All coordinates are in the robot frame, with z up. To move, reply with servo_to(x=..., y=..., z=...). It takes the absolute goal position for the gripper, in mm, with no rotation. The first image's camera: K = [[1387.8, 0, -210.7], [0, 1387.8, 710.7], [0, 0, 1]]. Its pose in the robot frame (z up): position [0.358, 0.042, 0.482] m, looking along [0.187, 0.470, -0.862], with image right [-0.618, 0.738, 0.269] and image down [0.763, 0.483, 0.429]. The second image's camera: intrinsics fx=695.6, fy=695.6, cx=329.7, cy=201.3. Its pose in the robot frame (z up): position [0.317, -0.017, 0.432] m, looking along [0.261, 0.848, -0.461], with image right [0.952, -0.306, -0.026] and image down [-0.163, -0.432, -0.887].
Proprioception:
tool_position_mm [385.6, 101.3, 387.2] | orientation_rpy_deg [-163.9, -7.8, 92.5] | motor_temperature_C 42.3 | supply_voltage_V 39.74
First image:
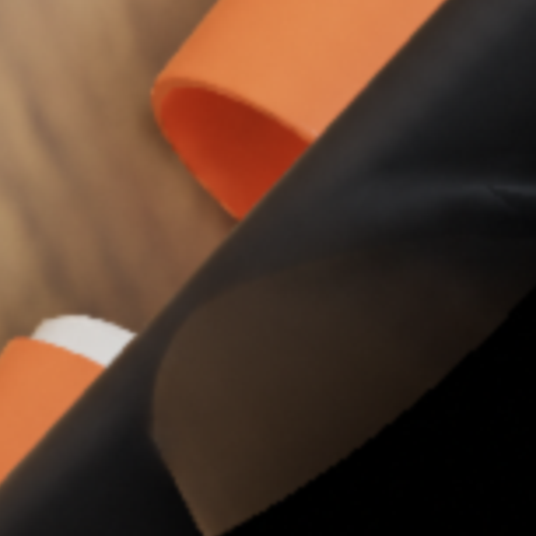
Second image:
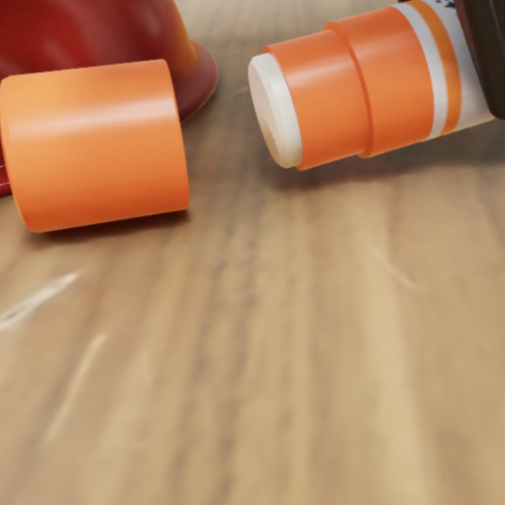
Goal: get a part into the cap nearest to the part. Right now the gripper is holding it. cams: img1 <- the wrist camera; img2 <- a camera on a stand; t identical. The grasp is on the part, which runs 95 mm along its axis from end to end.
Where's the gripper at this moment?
[385.6, 101.3, 387.2]
